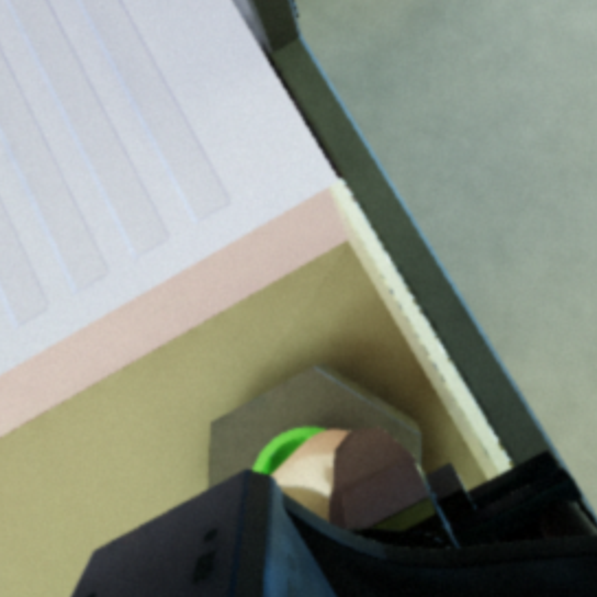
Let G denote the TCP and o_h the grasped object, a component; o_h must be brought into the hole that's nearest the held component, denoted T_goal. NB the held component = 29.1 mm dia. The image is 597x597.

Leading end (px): [336, 477]
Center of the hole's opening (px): [311, 492]
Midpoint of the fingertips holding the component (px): [298, 494]
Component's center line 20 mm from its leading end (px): [330, 490]
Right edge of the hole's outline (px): [366, 494]
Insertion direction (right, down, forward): [0.16, 0.16, 0.97]
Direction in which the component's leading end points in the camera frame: [0.18, 0.18, 0.97]
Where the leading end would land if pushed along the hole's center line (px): [337, 475]

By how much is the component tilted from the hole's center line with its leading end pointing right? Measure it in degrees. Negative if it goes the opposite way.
1

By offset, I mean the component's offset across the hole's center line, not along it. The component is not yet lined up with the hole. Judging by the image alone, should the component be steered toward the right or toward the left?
Toward the left

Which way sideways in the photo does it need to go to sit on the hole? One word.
left

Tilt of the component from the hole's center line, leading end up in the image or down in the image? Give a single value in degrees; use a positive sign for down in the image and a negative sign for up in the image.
1

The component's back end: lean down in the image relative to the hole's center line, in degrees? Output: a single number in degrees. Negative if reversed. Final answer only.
-1

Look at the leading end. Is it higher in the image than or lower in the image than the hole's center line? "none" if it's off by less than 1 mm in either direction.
Higher

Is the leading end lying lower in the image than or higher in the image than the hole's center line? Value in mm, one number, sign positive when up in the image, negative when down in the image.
6
